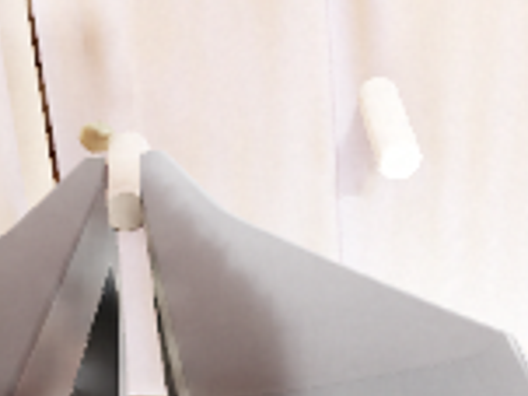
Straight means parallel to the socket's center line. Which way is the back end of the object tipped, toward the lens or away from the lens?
Toward the lens

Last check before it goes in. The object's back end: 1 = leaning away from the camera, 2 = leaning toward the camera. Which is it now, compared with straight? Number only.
2

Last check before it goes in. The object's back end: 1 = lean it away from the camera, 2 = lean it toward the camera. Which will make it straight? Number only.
1

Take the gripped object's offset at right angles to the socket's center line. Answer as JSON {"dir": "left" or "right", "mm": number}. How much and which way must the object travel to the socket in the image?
{"dir": "left", "mm": 4.7}

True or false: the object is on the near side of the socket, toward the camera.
True

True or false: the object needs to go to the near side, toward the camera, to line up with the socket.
False

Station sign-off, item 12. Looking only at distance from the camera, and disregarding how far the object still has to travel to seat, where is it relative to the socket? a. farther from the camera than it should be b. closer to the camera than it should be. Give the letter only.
b
